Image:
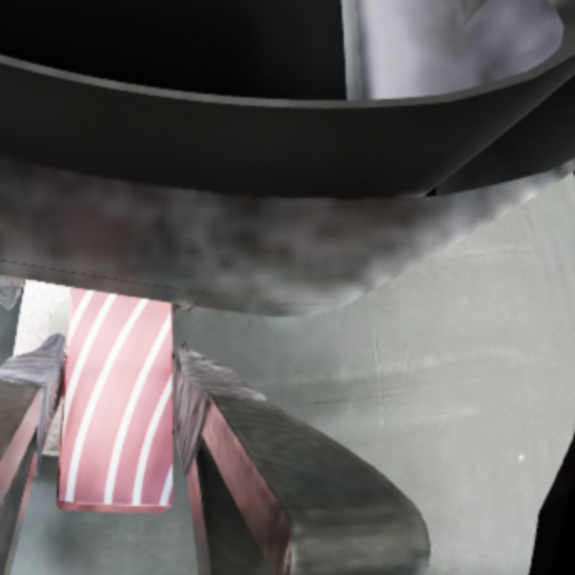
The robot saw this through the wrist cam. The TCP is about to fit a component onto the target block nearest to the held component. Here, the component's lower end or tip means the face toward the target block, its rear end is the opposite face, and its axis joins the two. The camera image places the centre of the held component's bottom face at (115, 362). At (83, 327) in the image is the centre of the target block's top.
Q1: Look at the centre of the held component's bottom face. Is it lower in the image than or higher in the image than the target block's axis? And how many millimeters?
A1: Lower, 12 mm
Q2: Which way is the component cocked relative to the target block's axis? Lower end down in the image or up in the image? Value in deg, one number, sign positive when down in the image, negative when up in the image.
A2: 12
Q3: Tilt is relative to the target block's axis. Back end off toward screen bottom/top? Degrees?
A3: Toward screen top, 12°
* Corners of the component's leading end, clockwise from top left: (74, 234), (163, 243), (167, 514), (55, 509)
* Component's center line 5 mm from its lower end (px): (118, 353)
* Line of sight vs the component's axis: 25°
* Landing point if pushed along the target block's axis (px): (112, 372)
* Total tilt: 13°
